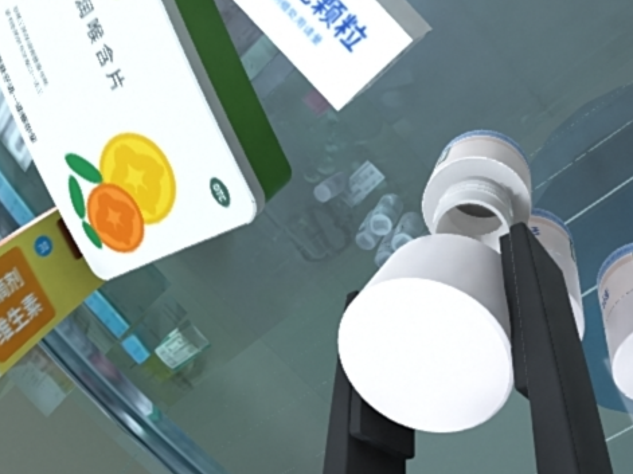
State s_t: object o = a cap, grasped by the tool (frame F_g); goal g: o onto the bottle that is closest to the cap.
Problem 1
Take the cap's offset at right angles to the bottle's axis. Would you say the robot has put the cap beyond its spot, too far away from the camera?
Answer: No
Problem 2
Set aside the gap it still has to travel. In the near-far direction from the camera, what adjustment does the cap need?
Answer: Move it farther from the camera.
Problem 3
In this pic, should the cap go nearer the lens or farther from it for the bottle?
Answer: Farther
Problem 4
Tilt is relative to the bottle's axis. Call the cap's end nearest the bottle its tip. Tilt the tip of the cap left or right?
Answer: Left
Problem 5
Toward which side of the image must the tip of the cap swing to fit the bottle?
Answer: Left
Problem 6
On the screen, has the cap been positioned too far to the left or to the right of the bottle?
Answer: It has been positioned too far to the left.
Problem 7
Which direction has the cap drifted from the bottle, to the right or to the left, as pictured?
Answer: It has drifted to the left.
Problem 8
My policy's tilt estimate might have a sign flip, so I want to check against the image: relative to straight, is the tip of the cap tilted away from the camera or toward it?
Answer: The tip is tilted away from the camera.
